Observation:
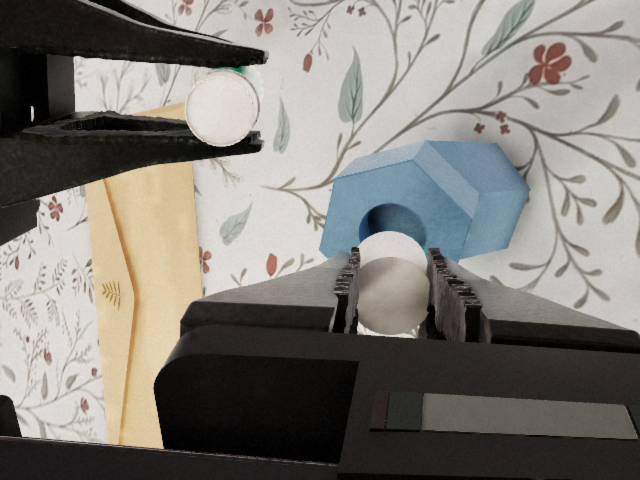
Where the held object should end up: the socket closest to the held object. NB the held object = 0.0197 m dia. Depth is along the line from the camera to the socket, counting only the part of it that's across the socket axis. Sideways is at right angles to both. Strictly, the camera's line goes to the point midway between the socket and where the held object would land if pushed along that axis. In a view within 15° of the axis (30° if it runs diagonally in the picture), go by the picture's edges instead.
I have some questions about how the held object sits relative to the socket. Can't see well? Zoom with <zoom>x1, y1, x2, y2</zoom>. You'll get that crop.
<zoom>330, 160, 530, 360</zoom>
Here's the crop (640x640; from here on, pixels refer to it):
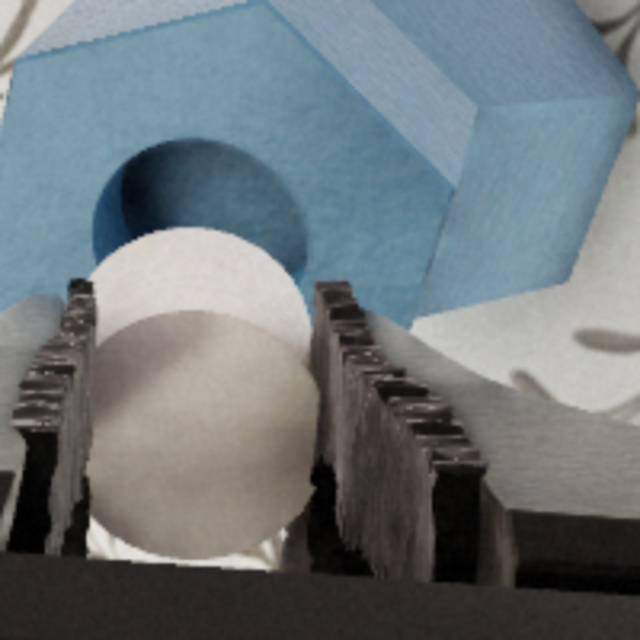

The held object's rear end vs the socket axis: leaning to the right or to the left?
Right

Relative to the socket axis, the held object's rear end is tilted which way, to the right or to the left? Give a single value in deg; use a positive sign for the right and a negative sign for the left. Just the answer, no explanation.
+9

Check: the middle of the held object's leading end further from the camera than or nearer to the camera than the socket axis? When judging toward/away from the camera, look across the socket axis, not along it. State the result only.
Nearer

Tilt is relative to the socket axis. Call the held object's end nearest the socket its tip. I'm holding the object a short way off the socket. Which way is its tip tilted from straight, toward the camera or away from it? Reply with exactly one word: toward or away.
away

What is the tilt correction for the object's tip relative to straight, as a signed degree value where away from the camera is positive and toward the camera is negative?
-8°
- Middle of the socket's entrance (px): (198, 242)
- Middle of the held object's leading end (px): (189, 343)
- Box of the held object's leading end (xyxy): [68, 227, 311, 456]
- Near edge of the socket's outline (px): (246, 151)
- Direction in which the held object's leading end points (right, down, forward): [0.09, -0.30, 0.95]
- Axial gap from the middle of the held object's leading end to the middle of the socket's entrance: 28.3 mm
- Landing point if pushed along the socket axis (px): (248, 227)
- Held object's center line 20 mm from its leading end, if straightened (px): (135, 448)
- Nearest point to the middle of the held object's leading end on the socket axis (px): (132, 359)
